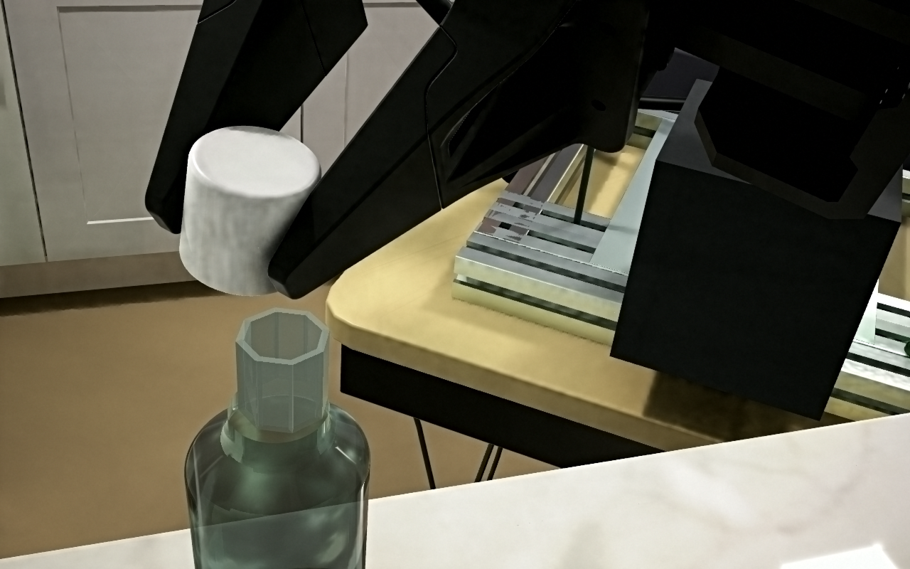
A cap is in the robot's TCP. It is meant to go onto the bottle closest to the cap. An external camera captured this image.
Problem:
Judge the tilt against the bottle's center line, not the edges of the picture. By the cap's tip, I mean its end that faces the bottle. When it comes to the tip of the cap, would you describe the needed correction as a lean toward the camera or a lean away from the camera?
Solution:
Toward

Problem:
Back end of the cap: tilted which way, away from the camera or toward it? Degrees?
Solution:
Toward the camera, 6°

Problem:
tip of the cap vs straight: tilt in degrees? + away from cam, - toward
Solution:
+6°

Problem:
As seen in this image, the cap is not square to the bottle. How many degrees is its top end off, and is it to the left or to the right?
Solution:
7 degrees, to the right

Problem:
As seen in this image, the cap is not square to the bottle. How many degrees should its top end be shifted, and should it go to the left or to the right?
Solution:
7 degrees, to the left

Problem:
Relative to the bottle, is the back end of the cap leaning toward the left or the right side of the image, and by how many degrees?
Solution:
Toward the right side, 7 degrees

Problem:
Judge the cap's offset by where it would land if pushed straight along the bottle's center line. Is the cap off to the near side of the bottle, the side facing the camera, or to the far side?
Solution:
far

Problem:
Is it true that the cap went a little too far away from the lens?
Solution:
Yes

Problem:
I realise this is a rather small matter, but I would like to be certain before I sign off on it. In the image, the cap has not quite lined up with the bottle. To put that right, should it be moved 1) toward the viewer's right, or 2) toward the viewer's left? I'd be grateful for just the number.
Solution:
1

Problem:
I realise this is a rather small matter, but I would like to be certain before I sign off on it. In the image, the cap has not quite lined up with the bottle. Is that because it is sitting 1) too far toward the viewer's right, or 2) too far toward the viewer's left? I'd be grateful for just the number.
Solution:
2
